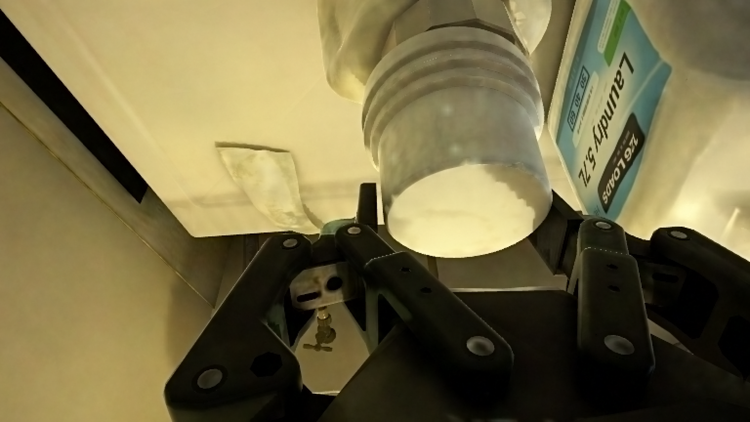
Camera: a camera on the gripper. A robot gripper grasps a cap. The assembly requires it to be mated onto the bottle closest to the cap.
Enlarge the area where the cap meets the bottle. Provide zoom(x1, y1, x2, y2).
zoom(280, 0, 630, 350)
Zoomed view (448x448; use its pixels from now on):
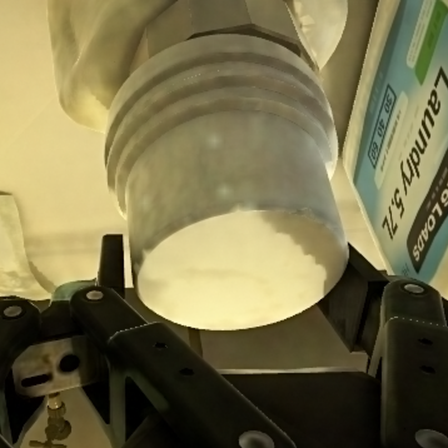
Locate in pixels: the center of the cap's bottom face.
[212, 133]
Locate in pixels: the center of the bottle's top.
[225, 116]
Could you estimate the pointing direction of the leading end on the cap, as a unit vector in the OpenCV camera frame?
[-0.01, -0.80, 0.60]
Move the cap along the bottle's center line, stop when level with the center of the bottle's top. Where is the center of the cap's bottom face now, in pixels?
[211, 127]
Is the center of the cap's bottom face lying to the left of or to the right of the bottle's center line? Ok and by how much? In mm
Left, 5.3 mm
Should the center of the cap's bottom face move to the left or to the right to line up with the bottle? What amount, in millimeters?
Right, 5.3 mm
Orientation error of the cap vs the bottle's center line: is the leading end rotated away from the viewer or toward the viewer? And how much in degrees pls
Away, 0.5 degrees
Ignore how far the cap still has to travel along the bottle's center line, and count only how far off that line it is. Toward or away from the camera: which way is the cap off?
Away from the camera
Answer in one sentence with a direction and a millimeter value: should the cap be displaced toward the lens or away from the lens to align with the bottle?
It should be displaced 3.1 mm toward the lens.
